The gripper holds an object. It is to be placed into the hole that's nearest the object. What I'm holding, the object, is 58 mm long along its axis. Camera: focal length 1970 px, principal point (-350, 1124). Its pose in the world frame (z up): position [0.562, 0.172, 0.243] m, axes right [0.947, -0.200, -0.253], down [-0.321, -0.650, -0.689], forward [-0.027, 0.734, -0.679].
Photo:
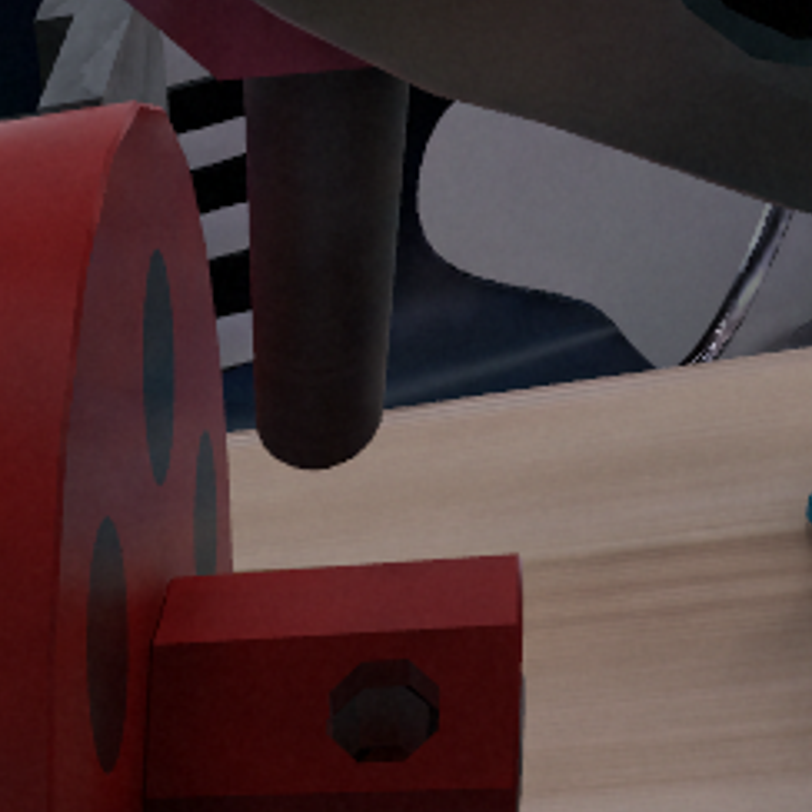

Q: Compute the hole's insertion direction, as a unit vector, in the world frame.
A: [0.29, 0.53, -0.80]
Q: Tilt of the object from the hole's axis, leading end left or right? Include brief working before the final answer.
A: Leading end at (318, 437)
20 mm back along its center line: (325, 130)
If it were straight, that would be at (281, 174)
The difference has a component of 49.2 px right
At about 32.96 px/mm, that's 49.2 / 32.96 = 1.5 mm
Its rear end leans asin(1.5 / 20) = 4° that way, so its leading end points left
Answer: Left
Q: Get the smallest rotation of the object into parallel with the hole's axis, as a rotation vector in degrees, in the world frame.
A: [2, -5, -2]
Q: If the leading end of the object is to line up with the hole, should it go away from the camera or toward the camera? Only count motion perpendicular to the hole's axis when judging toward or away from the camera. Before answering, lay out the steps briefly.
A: Leading end at (318, 437), hole at (382, 711)
Gap along the axis ≈ 29.3 mm
Pushed straight in, it lands at (349, 665)
Its miss has a component of 51.4 px away from the camera
Scale that way ≈ 17.24 px/mm
Offset = 51.4 / 17.24 = 3.0 mm
Answer: Toward
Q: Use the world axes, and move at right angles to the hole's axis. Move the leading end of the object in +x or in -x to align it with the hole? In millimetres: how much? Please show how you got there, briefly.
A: Move right ≈ 1.4 mm, along [0.92, -0.38, 0.09]
Move away from the camera ≈ -3.0 mm, along [0.25, 0.76, 0.60]
x: 1.4 × 0.92 + -3.0 × 0.25 = 0.5 mm
Answer: 0.5 mm +x
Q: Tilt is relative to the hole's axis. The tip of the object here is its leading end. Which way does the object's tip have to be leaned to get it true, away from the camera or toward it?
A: Away
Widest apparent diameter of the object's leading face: 114 px
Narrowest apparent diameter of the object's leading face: 96 px
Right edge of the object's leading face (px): (374, 427)
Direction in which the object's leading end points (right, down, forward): [0.31, 0.18, 0.94]
